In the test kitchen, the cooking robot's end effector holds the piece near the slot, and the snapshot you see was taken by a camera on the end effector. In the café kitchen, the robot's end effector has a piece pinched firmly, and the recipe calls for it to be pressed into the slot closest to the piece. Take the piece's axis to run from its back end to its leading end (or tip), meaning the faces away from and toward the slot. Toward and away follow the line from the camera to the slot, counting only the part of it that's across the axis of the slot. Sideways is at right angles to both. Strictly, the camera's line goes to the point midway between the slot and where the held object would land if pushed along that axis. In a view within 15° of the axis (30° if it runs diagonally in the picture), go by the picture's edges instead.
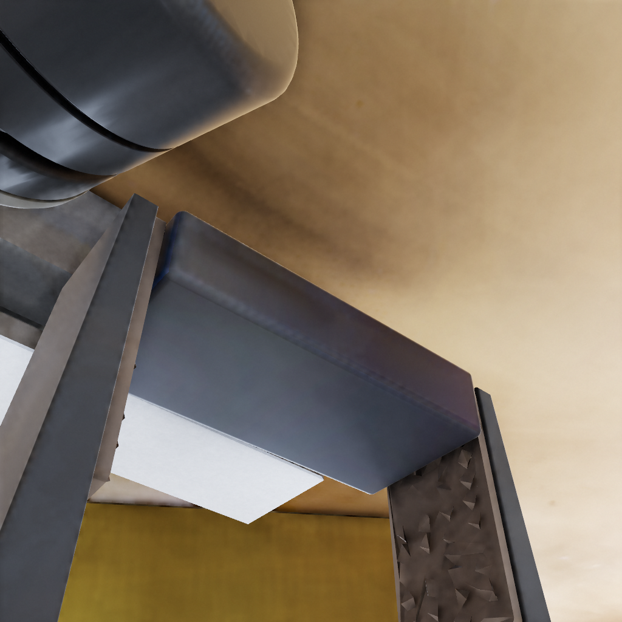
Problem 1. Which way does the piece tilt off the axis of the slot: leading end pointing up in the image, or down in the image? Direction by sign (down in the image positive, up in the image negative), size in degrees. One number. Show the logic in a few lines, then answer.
Leading end at (242, 410)
30 mm back along its center line: (343, 331)
If it were straight, that would be at (347, 333)
The difference has a component of 3.6 px up in the image
At about 5.9 px/mm, that's 3.6 / 5.9 = 0.6 mm
Its back end leans asin(0.6 / 30) = 1° that way, so its leading end points down in the image
So: +1
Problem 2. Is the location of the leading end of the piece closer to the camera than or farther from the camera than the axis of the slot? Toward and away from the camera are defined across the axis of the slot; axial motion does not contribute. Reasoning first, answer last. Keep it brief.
Leading end at (242, 410), slot at (82, 313)
Gap along the axis ≈ 10.4 mm
Pushed straight in, it lands at (212, 433)
Its miss has a component of 11.3 px farther from the camera
Scale that way ≈ 3.86 px/mm
Offset = 11.3 / 3.86 = 2.9 mm
So: farther
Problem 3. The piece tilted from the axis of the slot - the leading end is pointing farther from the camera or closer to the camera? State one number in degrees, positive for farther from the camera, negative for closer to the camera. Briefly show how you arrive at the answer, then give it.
If it were straight, the piece would be seen about 46° from end-on
It's seen about 45° from end-on
Its back end leans 46 - 45 = 1° closer to the camera, so its leading end points farther from the camera
So: +1
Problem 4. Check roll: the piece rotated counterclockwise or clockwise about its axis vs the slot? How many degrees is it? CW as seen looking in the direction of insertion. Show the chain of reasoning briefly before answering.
Across its leading end, its midline runs from (82, 340) to (370, 467)
Matched to the slot, that would run from (83, 339) to (370, 467)
So it's rolled about 0°
So: 0°
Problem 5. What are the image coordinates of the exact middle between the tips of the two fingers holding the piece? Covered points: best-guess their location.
(293, 350)
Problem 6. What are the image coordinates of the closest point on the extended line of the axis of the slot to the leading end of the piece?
(108, 284)
